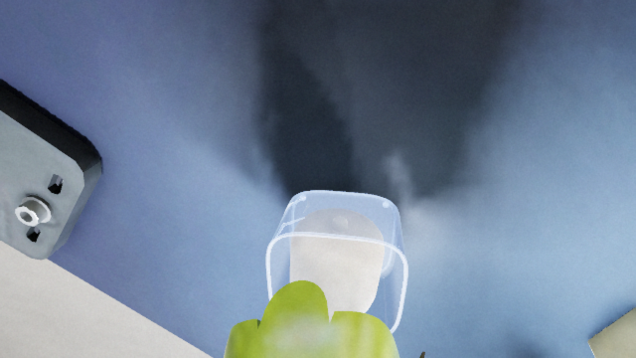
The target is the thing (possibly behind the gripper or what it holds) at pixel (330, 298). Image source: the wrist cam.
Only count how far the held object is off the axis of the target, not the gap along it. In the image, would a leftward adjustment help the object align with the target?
No

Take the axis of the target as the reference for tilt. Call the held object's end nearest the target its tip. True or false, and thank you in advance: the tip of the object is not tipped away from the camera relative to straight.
True

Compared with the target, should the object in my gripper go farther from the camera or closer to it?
It should go farther from the camera.

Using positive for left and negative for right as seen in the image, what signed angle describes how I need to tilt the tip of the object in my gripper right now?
-5°
